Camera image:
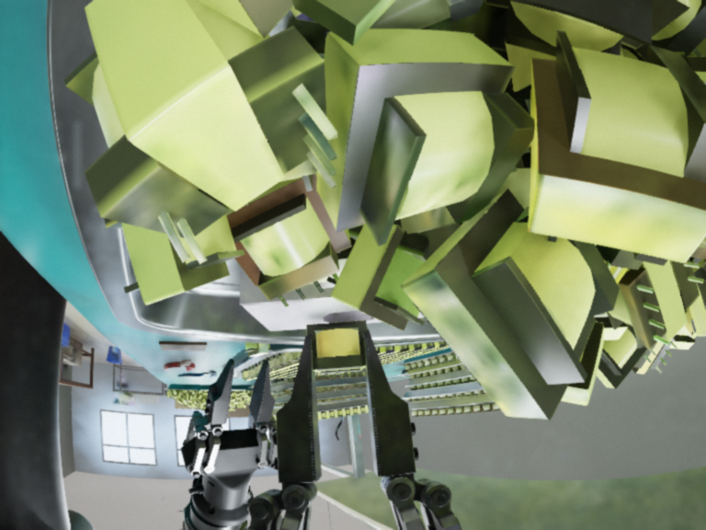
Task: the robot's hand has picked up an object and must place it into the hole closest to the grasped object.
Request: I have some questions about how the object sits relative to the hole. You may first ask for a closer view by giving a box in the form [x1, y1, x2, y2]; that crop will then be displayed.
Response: [230, 260, 400, 430]
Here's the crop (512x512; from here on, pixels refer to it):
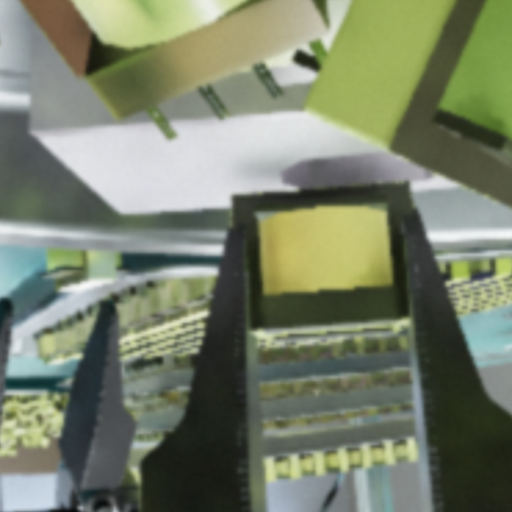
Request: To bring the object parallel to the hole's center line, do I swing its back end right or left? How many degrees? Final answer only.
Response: right, 1 degree
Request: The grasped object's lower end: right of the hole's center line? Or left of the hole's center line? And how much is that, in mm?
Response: left, 7 mm
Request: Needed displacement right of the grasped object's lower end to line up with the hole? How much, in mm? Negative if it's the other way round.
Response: 7
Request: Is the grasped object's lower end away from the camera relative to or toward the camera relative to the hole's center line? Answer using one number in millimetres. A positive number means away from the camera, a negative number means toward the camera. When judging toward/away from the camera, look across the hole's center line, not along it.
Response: -5
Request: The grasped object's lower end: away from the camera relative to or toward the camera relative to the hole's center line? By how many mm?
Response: toward, 5 mm
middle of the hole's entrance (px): [369, 171]
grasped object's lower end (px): [321, 194]
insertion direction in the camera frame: [-0.10, -0.92, 0.38]
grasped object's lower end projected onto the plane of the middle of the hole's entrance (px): [318, 166]
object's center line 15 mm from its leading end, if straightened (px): [330, 302]
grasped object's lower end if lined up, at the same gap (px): [371, 197]
